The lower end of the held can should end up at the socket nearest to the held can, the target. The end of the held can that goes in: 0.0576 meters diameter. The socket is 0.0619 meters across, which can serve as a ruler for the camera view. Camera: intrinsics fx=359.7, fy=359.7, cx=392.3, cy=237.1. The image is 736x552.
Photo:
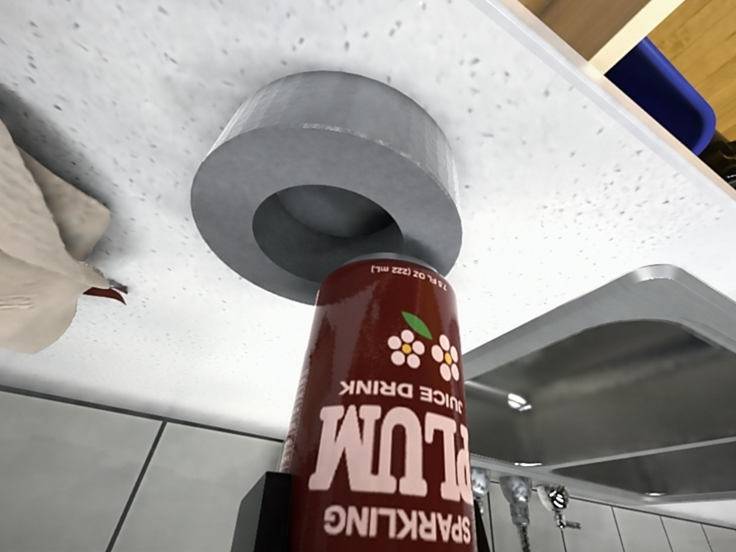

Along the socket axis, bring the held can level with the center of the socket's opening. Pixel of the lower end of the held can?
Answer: [389, 270]

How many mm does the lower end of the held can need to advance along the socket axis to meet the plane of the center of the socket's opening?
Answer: 7.8 mm

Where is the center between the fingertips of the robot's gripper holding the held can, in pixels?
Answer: [367, 481]

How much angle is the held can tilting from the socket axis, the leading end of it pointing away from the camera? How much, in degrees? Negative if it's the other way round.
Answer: -2

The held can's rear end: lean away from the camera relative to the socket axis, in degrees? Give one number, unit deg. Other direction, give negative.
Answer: 2

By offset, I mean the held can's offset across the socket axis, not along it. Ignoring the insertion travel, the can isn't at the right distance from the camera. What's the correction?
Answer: Bring it closer to the camera.

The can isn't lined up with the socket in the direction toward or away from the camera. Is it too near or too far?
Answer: Too far

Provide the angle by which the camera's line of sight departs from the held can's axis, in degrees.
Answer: 57

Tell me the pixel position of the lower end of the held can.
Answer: [388, 284]

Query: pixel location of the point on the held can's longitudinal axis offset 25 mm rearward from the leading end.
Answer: [384, 339]

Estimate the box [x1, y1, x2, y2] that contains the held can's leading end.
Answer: [333, 250, 443, 311]

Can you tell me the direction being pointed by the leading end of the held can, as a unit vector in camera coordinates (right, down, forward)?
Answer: [0.05, -0.76, 0.64]

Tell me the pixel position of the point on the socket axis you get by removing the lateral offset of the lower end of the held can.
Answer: [325, 257]

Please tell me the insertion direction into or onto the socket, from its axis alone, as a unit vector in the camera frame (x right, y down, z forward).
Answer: [0.06, -0.74, 0.67]

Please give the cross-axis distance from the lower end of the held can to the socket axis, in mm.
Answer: 30.1
